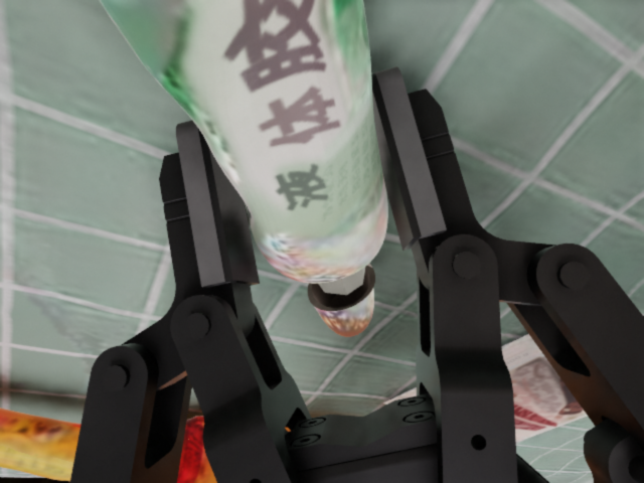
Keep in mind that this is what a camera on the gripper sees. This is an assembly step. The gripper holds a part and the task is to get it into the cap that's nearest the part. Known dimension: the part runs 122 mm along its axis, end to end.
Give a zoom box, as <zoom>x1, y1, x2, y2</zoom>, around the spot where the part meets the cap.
<zoom>130, 80, 450, 400</zoom>
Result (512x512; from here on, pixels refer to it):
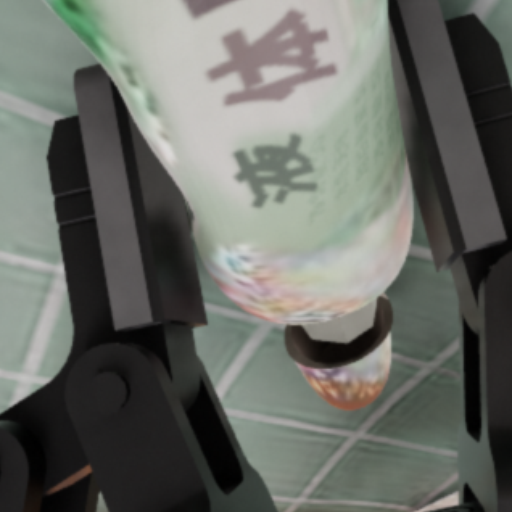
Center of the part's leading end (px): (338, 303)
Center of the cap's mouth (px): (336, 323)
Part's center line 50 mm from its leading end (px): (273, 126)
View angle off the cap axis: 39.2°
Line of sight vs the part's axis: 31.6°
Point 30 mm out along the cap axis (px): (295, 219)
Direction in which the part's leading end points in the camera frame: [0.22, 0.55, 0.81]
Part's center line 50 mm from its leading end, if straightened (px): (260, 95)
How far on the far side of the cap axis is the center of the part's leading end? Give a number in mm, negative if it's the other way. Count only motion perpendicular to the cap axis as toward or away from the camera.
2.4
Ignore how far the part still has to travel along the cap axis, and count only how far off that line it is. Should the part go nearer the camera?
Yes
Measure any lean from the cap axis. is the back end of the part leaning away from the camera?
no
